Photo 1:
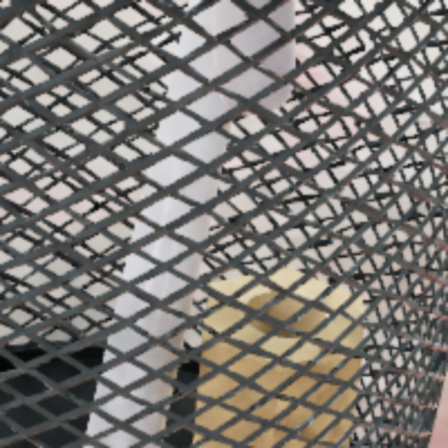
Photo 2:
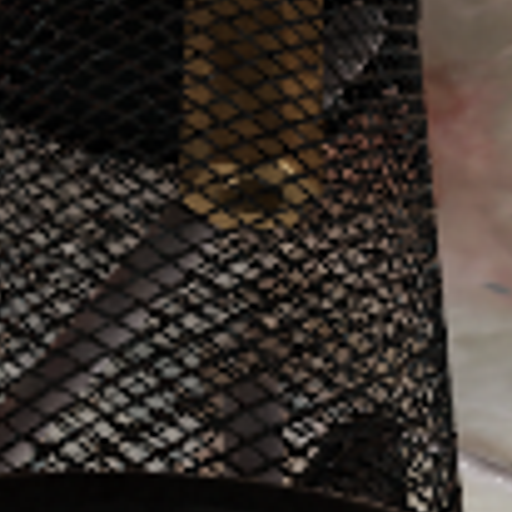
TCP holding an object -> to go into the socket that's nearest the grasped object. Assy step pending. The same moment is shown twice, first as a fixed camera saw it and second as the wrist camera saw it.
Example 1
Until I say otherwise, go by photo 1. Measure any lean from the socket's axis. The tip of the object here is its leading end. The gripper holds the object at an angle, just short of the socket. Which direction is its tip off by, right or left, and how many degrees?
Right, 6 degrees

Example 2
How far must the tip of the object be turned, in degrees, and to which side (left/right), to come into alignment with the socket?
6 degrees, left

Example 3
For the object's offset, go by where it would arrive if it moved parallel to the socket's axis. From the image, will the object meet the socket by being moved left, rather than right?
No
